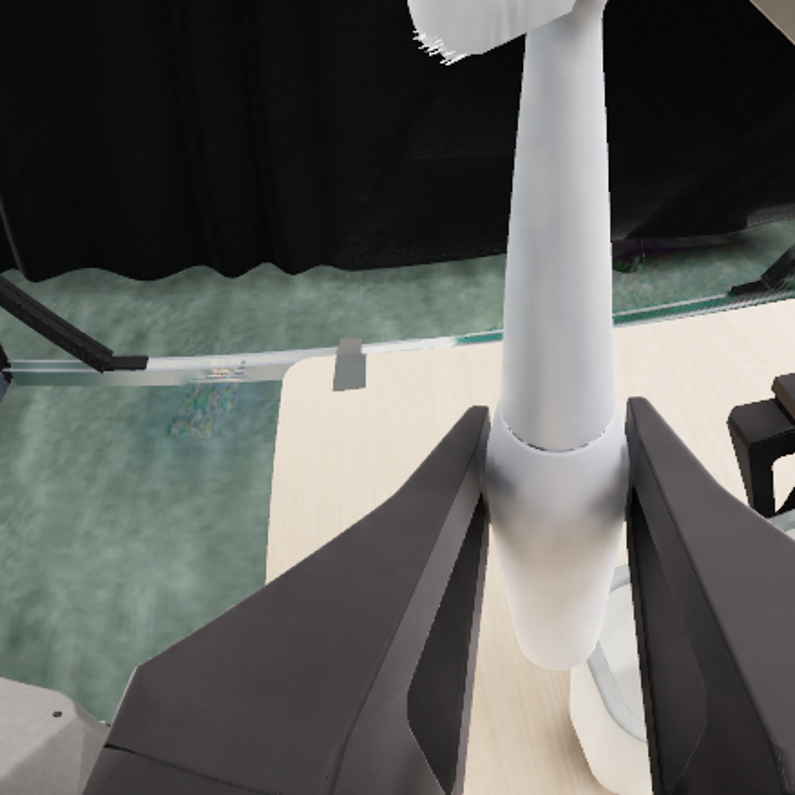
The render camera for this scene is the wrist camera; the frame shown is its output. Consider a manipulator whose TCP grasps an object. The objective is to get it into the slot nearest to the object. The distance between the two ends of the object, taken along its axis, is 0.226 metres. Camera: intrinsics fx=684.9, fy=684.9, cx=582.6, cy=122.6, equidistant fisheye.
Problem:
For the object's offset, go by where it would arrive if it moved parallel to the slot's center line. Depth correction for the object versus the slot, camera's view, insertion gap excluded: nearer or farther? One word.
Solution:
farther

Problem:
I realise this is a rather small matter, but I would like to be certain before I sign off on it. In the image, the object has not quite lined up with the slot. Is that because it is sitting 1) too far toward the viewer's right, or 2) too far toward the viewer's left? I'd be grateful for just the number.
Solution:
2

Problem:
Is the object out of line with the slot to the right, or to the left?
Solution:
left

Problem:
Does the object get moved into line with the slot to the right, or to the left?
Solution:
right

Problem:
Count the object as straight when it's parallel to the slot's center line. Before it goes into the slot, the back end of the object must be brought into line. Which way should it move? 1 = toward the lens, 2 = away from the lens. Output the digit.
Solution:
2

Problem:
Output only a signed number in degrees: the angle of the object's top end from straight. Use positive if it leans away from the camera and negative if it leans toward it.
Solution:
-12

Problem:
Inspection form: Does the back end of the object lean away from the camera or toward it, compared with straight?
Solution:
The back end leans 12° toward the camera.
